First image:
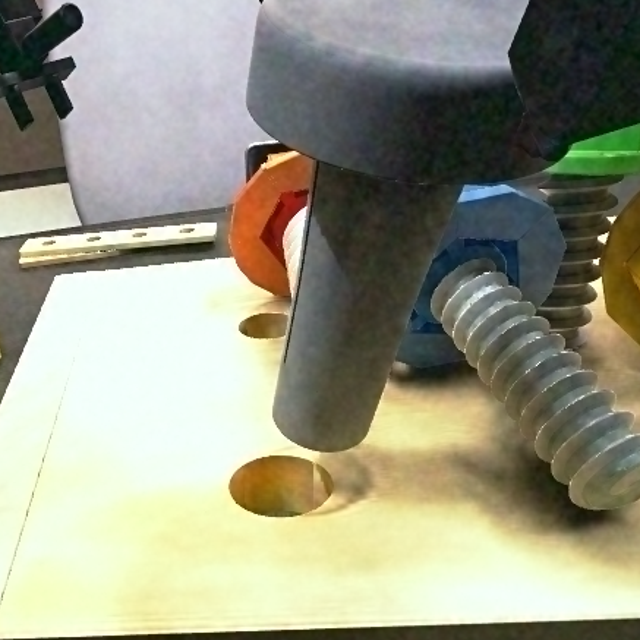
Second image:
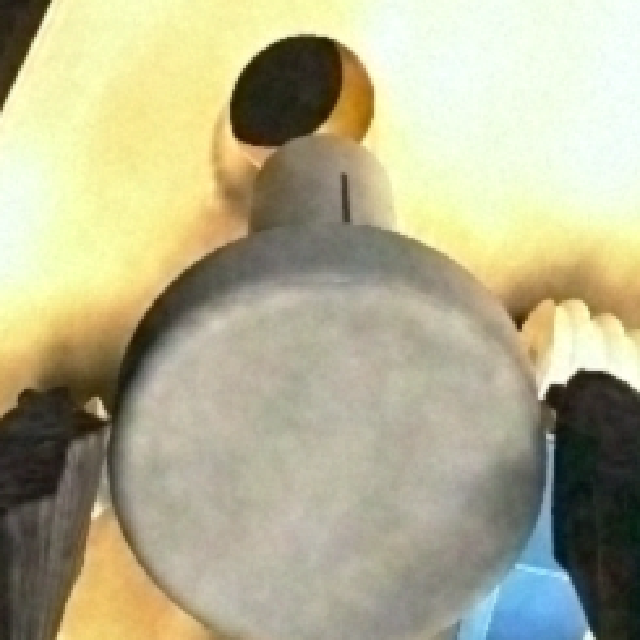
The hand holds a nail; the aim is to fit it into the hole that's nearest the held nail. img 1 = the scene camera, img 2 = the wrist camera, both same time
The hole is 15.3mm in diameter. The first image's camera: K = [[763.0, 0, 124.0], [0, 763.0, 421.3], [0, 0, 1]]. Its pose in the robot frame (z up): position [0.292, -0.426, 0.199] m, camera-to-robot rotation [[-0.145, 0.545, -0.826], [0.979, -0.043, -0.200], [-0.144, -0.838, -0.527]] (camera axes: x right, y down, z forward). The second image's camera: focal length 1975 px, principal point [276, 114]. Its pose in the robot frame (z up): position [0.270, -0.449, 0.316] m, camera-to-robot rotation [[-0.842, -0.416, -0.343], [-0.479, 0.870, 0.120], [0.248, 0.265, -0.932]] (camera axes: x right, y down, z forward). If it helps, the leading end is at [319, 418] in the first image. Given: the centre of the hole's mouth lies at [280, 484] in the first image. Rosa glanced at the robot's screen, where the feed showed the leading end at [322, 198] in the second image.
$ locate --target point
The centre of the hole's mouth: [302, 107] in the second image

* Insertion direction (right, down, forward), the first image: [0.14, 0.84, 0.53]
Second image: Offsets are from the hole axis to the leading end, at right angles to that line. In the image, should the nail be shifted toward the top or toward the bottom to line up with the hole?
Toward the top
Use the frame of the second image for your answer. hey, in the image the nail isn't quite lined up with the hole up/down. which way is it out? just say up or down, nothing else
down
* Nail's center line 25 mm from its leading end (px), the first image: [358, 273]
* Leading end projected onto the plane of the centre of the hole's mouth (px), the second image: [297, 170]
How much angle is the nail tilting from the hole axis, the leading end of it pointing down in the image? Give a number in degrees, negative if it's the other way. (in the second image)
-4
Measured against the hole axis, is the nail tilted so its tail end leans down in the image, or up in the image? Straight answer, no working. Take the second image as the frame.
Down
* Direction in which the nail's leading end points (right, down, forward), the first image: [-0.01, 0.71, 0.71]
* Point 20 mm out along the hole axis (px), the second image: [358, 163]
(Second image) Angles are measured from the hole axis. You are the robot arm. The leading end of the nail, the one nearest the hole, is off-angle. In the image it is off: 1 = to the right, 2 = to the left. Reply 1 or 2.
1
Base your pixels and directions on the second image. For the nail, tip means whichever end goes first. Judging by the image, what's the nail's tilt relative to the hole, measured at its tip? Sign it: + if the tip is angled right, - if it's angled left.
15°
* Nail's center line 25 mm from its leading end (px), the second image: [324, 305]
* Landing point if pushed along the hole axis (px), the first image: [320, 472]
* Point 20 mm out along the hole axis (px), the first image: [274, 368]
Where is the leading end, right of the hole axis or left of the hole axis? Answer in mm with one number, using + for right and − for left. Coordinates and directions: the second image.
-0.6
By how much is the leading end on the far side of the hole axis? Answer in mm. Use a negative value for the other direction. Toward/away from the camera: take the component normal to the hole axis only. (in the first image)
3.0
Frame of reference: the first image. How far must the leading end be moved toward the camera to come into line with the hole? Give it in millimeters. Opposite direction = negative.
3.0
